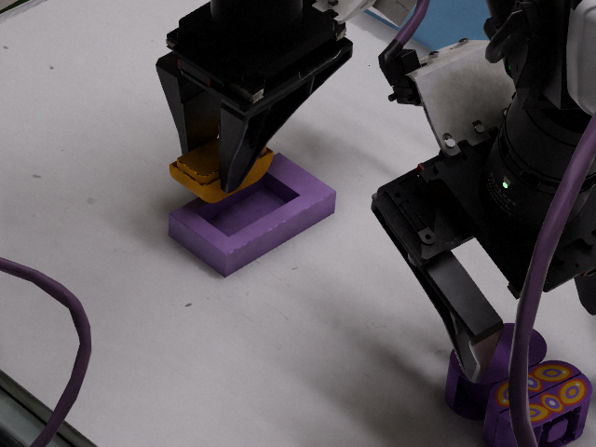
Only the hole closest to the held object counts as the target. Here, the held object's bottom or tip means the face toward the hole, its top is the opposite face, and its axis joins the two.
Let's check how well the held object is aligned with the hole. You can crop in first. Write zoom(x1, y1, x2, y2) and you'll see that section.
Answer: zoom(70, 60, 370, 360)
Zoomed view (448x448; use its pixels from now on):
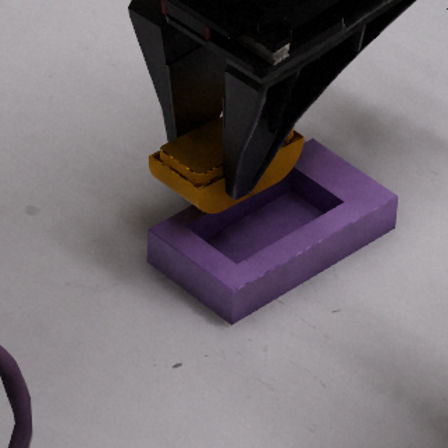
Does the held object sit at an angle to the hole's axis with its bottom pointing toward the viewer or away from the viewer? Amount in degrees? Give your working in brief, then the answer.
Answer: Bottom at (224, 180)
10 mm back along its center line: (225, 162)
If it were straight, that would be at (225, 163)
The difference has a component of 0.6 px away from the viewer
At about 1.42 px/mm, that's 0.6 / 1.42 = 0.4 mm
Its top leans asin(0.4 / 10) = 2° that way, so its bottom points toward the viewer
=> Toward, 2°
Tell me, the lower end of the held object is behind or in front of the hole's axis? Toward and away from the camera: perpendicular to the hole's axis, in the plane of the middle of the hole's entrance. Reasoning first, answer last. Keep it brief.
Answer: Bottom at (224, 180), hole at (265, 214)
Gap along the axis ≈ 5.4 mm
Pushed straight in, it lands at (224, 190)
Its miss has a component of 22.0 px away from the viewer
Scale that way ≈ 1.44 px/mm
Offset = 22.0 / 1.44 = 15.3 mm
=> Behind
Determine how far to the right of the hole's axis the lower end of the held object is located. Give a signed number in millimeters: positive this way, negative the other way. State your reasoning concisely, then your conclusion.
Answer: Bottom at (224, 180), hole at (265, 214)
Gap along the axis ≈ 5.4 mm
Pushed straight in, it lands at (224, 190)
Its miss has a component of 42.3 px to the left
Scale that way ≈ 2.27 px/mm
Offset = 42.3 / 2.27 = 18.6 mm
=> -18.6
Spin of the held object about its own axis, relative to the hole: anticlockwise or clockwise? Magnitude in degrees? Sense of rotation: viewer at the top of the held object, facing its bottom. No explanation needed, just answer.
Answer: 0°
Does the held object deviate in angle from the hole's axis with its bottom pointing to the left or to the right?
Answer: Left
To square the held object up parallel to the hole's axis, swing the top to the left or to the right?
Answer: Left
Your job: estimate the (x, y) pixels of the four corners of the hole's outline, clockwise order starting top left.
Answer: (184, 226), (292, 166), (344, 202), (236, 264)
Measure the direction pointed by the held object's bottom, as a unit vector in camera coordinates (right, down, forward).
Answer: [-0.09, 0.79, 0.61]
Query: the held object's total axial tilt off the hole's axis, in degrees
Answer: 3°
